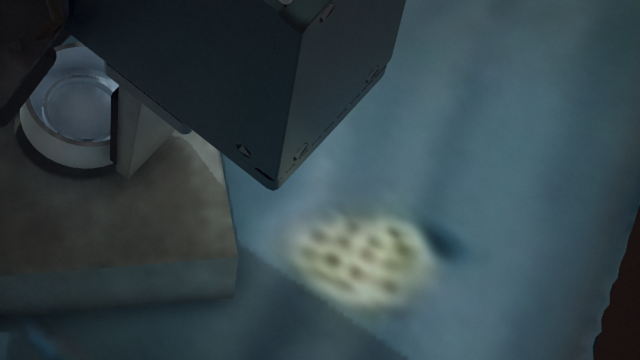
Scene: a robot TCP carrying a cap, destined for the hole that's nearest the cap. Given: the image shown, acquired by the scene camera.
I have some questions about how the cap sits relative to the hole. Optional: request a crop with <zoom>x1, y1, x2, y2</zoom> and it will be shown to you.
<zoom>0, 20, 220, 240</zoom>
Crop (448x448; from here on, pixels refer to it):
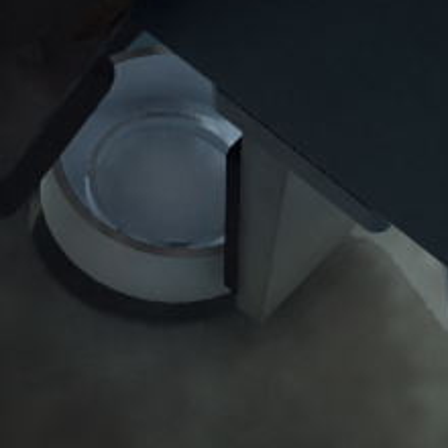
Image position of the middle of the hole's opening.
(161, 219)
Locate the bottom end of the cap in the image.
(165, 199)
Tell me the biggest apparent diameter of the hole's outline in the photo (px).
264
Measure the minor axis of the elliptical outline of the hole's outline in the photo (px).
205
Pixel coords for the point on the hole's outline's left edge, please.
(29, 214)
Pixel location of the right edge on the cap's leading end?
(290, 210)
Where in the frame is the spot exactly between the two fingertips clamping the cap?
(187, 157)
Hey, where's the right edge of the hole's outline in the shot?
(293, 223)
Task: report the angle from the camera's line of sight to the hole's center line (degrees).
38
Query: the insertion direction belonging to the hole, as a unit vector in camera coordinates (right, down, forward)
[-0.10, 0.60, 0.79]
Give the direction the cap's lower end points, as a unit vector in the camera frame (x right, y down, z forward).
[-0.20, 0.52, 0.83]
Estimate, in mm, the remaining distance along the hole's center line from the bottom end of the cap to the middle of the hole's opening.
3.4 mm
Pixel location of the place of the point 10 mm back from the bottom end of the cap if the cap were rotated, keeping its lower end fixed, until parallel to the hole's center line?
(167, 153)
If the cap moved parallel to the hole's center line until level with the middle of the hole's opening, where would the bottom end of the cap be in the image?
(165, 215)
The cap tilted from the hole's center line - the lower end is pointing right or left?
Left
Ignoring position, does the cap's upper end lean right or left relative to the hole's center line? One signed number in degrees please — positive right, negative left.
6
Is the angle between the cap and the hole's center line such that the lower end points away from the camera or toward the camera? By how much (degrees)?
5° away
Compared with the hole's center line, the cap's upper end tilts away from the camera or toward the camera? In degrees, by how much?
5° toward
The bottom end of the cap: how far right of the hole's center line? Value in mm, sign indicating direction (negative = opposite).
0.5
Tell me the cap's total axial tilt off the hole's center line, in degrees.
8
